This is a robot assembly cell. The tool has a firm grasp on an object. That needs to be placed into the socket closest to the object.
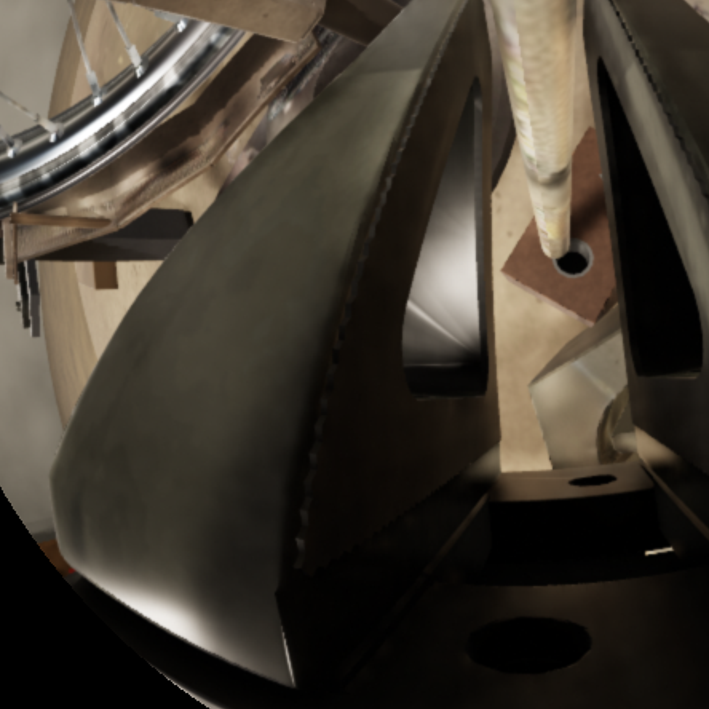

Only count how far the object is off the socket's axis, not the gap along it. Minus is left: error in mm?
-8.4 mm
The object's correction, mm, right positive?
8.4 mm
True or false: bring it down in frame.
True
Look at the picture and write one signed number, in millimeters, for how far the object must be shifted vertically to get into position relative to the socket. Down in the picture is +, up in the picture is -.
+6.2 mm
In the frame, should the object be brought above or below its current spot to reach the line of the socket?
Below
